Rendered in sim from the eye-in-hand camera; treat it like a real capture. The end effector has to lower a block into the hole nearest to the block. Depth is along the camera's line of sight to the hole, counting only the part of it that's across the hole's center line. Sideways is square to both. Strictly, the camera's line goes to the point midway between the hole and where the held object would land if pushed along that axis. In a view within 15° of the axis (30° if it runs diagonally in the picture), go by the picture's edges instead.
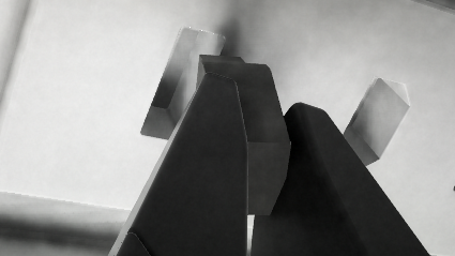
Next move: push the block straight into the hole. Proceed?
Not yet. Swing the block's tail end 14 degrees to the far side, pivoting on its leading end. Twist it 13 degrees clockwise, as seen from its tail end. Shift the block 2.5 mm left and 5.0 mm to the near side. Then push it straight in.
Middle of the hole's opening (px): (182, 87)
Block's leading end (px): (213, 112)
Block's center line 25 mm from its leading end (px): (249, 176)
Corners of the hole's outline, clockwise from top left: (182, 25), (227, 37), (182, 142), (139, 134)
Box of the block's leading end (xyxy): [187, 54, 241, 167]
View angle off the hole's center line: 32 degrees
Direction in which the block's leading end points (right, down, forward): [-0.14, -0.33, 0.93]
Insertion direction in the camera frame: [-0.25, -0.52, 0.82]
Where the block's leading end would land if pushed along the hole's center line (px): (208, 103)
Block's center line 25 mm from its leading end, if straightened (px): (267, 212)
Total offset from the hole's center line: 5.6 mm
